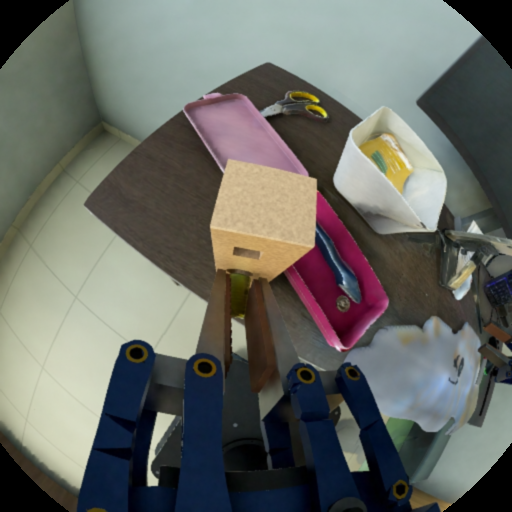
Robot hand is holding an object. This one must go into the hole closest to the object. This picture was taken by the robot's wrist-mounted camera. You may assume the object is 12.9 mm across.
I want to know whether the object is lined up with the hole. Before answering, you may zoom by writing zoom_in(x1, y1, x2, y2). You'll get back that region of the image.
zoom_in(200, 250, 300, 350)
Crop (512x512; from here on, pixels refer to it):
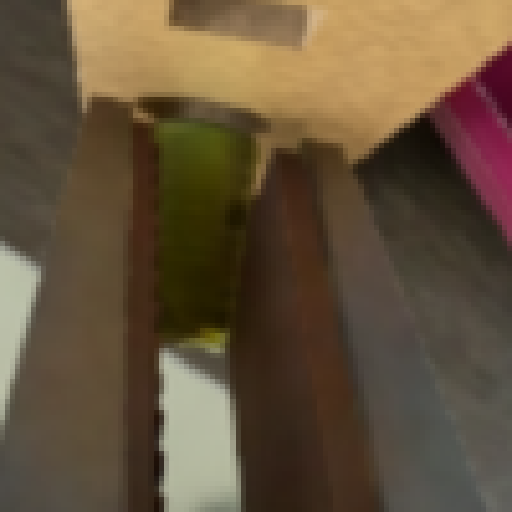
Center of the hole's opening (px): (204, 116)
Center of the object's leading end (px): (203, 131)
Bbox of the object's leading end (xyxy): [145, 115, 261, 146]
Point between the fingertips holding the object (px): (194, 225)
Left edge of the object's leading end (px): (143, 121)
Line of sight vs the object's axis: 78°
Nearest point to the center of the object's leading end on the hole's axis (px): (202, 127)
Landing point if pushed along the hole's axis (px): (205, 119)
